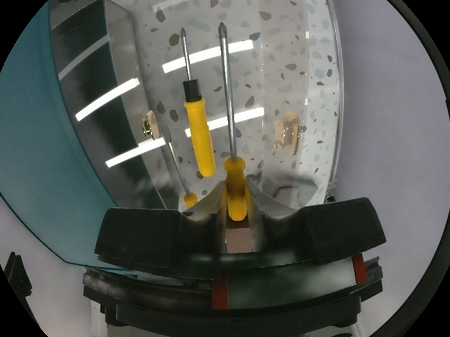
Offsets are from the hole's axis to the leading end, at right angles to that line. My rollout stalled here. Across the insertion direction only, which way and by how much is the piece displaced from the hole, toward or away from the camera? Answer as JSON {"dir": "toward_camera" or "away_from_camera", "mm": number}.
{"dir": "toward_camera", "mm": 3}
